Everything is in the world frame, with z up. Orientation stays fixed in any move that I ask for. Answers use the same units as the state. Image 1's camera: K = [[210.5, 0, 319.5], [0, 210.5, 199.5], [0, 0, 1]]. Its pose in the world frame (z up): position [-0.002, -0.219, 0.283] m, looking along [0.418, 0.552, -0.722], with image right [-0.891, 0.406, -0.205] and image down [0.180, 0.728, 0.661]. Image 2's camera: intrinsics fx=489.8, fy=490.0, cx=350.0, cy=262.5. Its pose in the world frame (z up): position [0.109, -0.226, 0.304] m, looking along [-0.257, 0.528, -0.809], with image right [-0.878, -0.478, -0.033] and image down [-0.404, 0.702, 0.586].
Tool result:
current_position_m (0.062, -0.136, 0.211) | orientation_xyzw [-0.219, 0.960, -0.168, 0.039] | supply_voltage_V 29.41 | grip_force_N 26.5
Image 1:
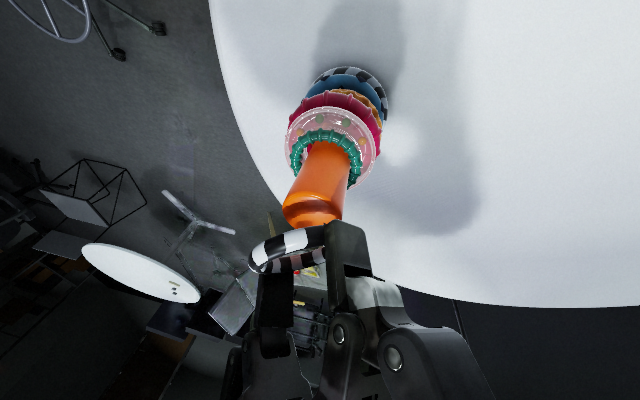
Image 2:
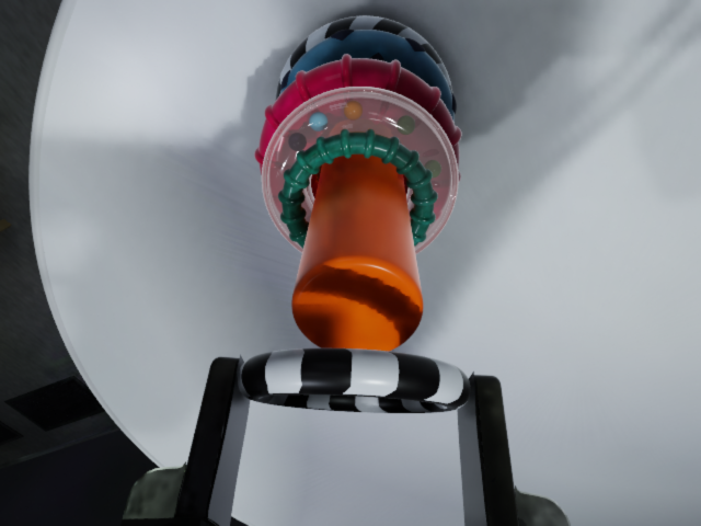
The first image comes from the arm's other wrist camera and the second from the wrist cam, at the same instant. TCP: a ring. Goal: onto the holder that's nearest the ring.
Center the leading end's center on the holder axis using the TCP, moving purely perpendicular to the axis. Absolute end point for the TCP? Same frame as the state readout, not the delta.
(0.062, -0.136, 0.211)
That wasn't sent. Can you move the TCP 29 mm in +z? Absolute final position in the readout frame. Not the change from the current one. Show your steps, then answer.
Now at (0.062, -0.136, 0.211)
Move by (0.000, 0.000, 0.029)
x: 0.062 + 0.000 = 0.062
y: -0.136 + 0.000 = -0.136
z: 0.211 + 0.029 = 0.240
So: (0.062, -0.136, 0.240)
